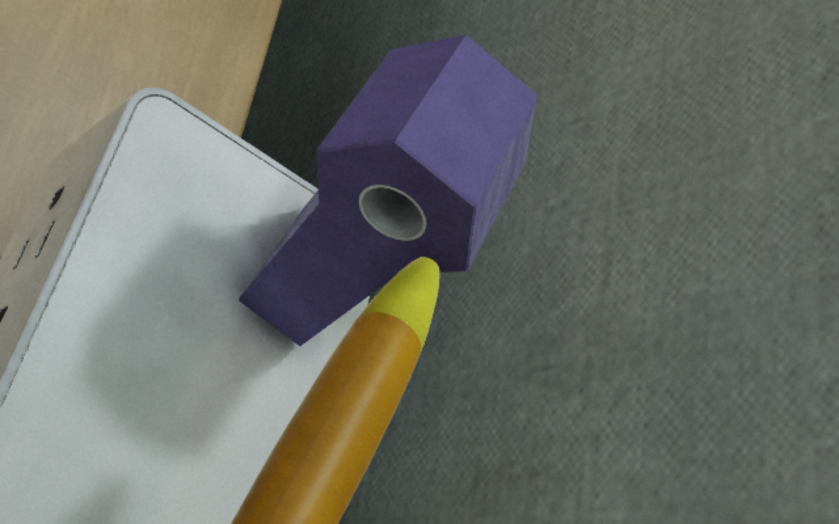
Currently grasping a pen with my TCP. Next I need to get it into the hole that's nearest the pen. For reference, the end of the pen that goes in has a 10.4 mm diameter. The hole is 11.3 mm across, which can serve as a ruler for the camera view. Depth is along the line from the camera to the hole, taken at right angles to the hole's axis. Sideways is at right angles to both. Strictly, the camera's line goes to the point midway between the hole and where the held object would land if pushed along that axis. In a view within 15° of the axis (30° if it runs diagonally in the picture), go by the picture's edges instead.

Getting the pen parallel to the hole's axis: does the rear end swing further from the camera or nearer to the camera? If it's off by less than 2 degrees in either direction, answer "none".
Further

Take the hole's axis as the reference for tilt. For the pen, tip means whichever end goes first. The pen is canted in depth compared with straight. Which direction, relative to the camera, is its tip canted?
Away from the camera

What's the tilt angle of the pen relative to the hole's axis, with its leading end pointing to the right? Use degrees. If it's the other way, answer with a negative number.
-1

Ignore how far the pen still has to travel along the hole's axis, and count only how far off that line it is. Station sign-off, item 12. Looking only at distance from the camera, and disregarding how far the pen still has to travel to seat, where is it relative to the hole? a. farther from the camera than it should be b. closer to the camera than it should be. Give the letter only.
b

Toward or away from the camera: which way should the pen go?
Away from the camera
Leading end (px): [427, 265]
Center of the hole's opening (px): [392, 213]
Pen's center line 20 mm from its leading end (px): [377, 357]
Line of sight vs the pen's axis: 49 degrees
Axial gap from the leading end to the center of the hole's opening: 10.3 mm
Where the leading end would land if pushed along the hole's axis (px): [452, 222]
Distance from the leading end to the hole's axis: 11.1 mm
